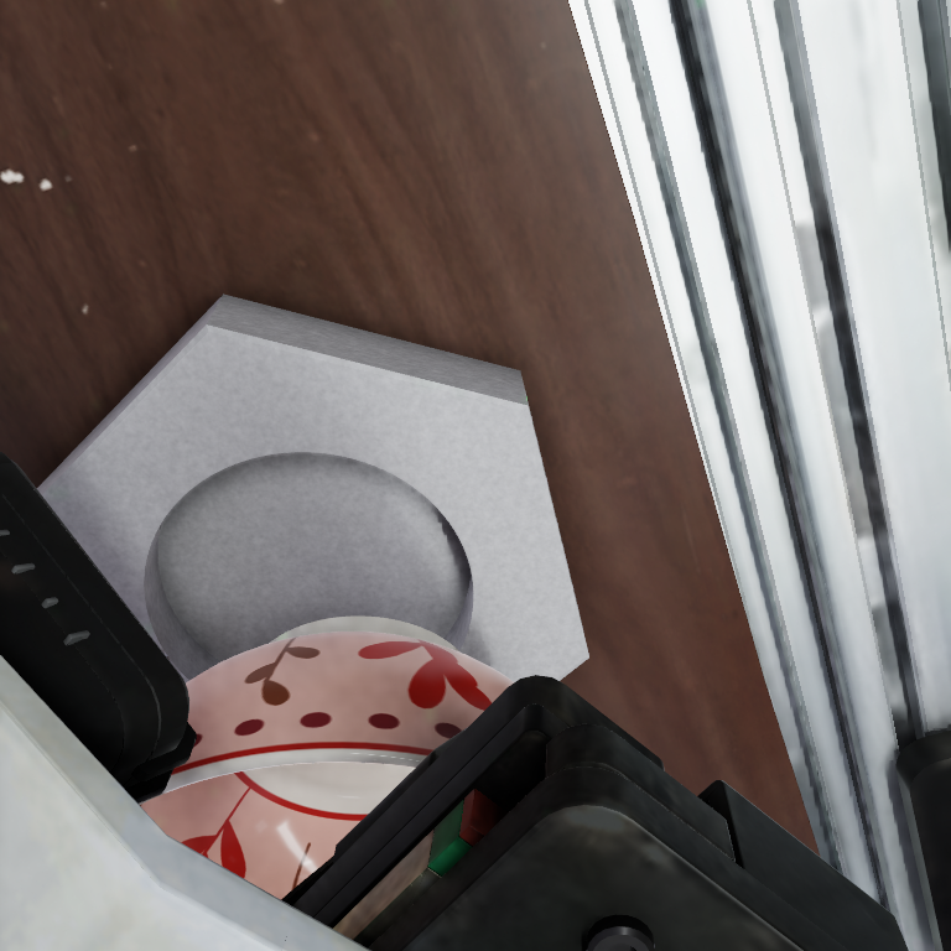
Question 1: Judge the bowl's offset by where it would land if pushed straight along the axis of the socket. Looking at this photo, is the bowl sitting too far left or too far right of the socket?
It's sitting too far right.

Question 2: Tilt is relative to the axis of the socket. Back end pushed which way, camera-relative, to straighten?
Toward the camera.

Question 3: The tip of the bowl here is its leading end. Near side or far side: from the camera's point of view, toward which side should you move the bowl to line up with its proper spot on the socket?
Near side

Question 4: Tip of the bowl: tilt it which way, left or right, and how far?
2° to the right

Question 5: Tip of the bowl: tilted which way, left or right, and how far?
2° to the left

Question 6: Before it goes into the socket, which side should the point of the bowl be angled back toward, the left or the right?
It should be angled back toward the right.
